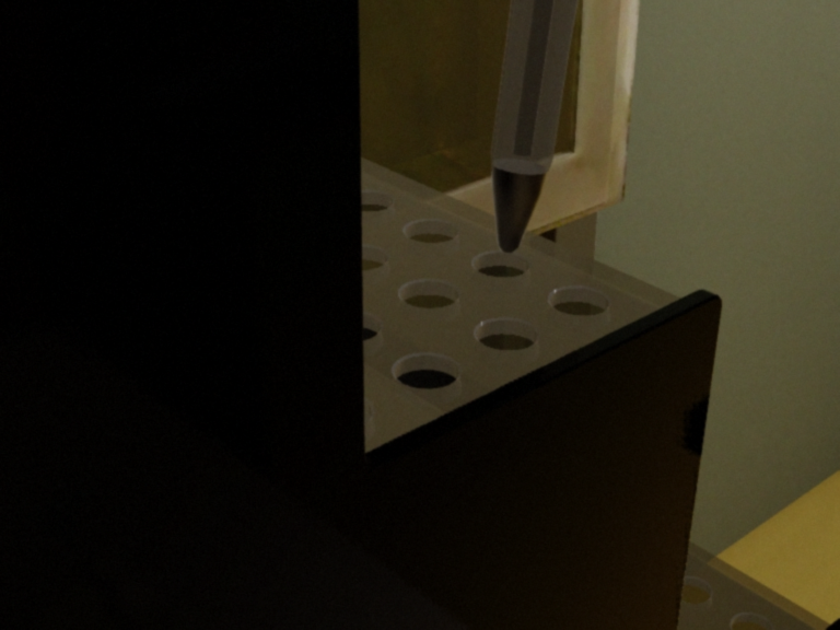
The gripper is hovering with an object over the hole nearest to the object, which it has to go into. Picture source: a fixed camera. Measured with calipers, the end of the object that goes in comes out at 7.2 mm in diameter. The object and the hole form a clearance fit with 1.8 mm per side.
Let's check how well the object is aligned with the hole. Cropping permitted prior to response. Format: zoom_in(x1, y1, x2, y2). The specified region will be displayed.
zoom_in(290, 120, 640, 470)
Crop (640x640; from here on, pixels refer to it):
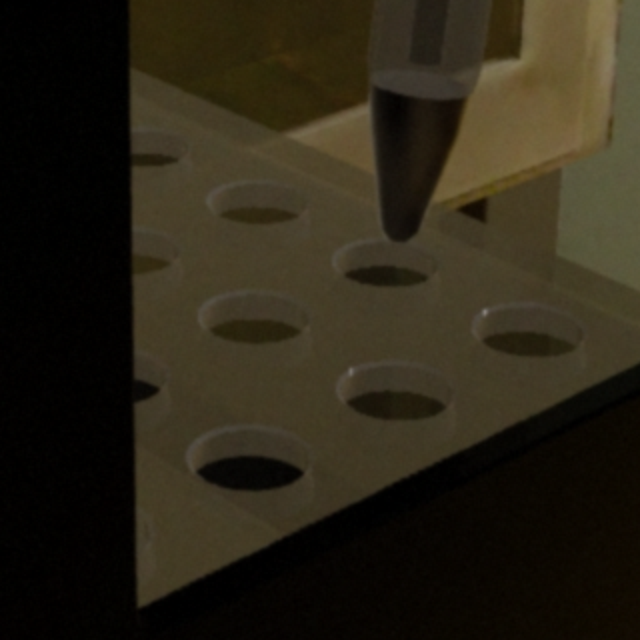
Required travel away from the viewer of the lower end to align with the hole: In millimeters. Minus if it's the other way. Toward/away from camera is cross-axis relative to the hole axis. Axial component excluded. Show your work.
Lower end at [397, 238], hole at [397, 390]
Gap along the axis ≈ 16.2 mm
Pushed straight in, it lands at [393, 388]
Its miss has a component of 2.3 px away from the viewer
Scale that way ≈ 5.11 px/mm
Offset = 2.3 / 5.11 = 0.5 mm
=> -0.5
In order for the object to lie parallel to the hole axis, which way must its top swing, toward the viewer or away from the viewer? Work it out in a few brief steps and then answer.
Lower end at [397, 238]
10 mm back along its center line: [412, 136]
If it were straight, that would be at [400, 140]
The difference has a component of 6.0 px away from the viewer
At about 4.38 px/mm, that's 6.0 / 4.38 = 1.4 mm
Its top leans asin(1.4 / 10) = 8° that way, so its lower end points toward the viewer
=> toward
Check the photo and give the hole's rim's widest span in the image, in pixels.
113
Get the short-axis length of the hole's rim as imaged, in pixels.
56
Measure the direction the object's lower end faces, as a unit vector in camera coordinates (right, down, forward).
[-0.11, 0.92, 0.37]
